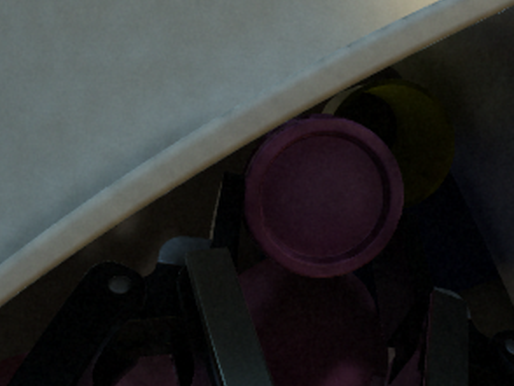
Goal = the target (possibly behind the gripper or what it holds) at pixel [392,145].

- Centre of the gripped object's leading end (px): (320, 194)
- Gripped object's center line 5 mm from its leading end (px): (323, 197)
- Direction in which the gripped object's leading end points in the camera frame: [-0.24, -0.21, 0.95]
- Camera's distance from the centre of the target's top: 17.7 cm
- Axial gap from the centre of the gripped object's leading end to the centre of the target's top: 15 mm
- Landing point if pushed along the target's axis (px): (314, 184)
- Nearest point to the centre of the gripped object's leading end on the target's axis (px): (404, 152)
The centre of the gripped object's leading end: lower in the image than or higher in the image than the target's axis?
Lower
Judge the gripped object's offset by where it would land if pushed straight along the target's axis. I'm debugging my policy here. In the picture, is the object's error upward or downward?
Downward
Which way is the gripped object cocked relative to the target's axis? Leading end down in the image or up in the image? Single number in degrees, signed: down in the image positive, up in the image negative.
5.1
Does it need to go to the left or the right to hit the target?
right
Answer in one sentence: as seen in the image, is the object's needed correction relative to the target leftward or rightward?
Its needed correction is rightward.
